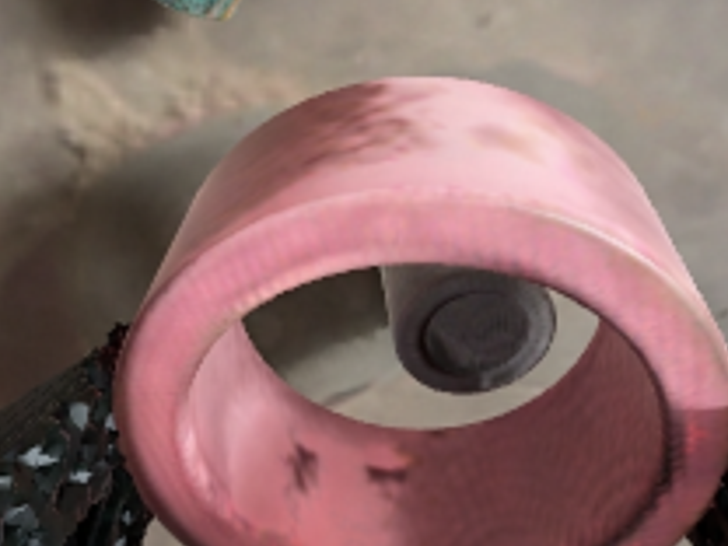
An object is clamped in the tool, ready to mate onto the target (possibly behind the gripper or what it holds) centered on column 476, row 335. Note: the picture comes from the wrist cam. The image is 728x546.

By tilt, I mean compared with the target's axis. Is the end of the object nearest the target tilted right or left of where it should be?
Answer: right

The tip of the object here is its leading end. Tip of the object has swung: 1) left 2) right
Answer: 2

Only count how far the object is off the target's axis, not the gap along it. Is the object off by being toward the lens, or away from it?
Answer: Toward the lens, 17 mm.

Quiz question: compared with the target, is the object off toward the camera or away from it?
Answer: Toward it

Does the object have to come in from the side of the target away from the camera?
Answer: No

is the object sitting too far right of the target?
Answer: no

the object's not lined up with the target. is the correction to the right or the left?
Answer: to the right

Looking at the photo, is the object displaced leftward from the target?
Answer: Yes
